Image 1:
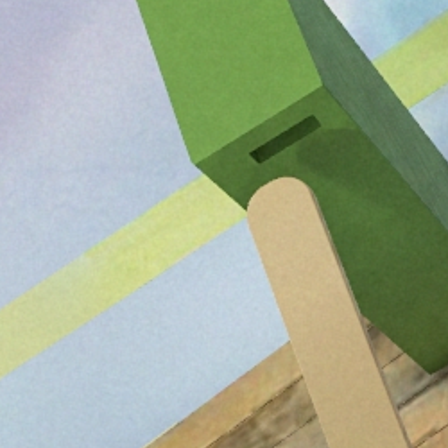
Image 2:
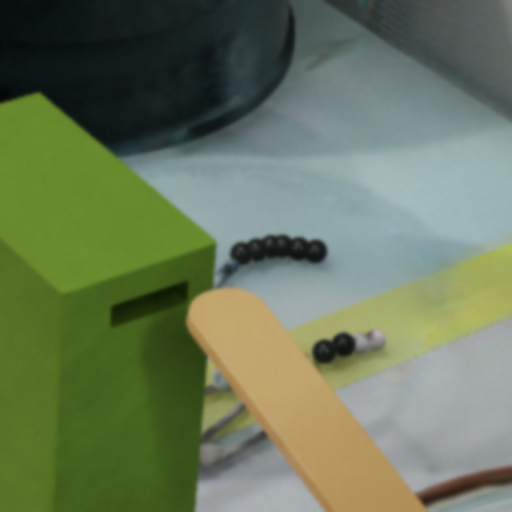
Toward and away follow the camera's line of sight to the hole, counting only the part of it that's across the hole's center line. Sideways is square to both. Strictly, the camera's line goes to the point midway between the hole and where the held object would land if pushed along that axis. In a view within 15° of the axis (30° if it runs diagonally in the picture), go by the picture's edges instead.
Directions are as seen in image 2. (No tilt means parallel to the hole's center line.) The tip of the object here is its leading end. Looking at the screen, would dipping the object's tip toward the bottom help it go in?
Yes
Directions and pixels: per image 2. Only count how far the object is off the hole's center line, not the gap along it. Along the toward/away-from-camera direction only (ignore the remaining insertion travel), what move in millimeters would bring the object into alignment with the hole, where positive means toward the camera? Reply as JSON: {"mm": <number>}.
{"mm": -8.1}
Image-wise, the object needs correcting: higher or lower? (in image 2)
Lower
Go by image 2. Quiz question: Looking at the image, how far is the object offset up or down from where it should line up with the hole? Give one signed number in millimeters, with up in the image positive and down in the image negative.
+5.4 mm
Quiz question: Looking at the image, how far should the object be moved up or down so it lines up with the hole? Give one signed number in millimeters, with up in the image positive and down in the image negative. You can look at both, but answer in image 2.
-5.4 mm
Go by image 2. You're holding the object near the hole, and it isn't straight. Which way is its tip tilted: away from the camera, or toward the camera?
toward
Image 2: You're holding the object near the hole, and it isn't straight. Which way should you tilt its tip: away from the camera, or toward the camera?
away
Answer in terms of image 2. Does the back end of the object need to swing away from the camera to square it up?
No
